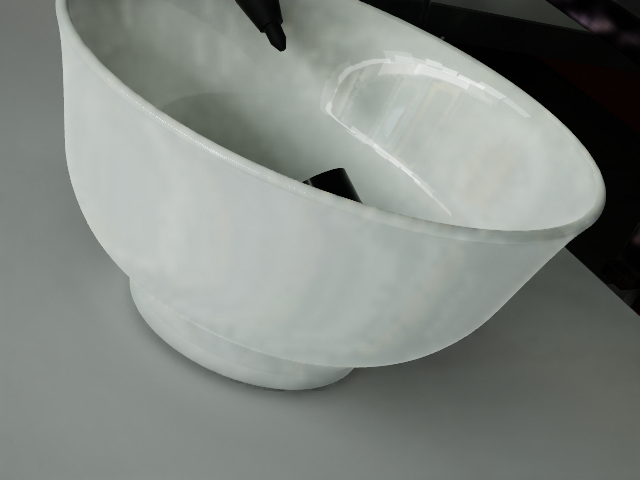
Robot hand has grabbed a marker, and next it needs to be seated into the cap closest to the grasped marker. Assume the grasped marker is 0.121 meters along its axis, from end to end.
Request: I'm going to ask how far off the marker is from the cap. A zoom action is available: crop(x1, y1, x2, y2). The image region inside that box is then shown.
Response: crop(200, 0, 510, 310)
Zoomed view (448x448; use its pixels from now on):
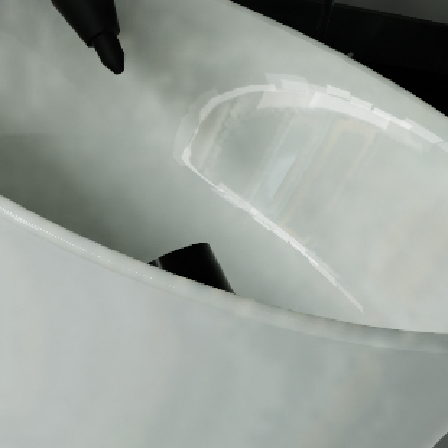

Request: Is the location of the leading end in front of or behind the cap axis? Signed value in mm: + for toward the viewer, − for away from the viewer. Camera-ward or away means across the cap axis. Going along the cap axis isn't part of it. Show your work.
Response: Leading end at (120, 73), cap at (166, 265)
Gap along the axis ≈ 31.6 mm
Pushed straight in, it lands at (201, 245)
Its miss has a component of 2.4 px toward the viewer
Scale that way ≈ 1.25 px/mm
Offset = 2.4 / 1.25 = 1.9 mm
Answer: 1.9

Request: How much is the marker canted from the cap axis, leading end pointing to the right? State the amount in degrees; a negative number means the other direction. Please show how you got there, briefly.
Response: Leading end at (120, 73)
10 mm back along its center line: (95, 20)
If it were straight, that would be at (95, 20)
The difference has a component of 0.3 px to the left
At about 6.1 px/mm, that's 0.3 / 6.1 = 0.0 mm
Its back end leans asin(0.0 / 10) = 0° that way
Answer: 0

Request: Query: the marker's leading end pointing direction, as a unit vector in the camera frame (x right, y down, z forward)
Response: [0.42, 0.89, -0.16]

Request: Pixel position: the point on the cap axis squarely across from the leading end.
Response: (86, 94)
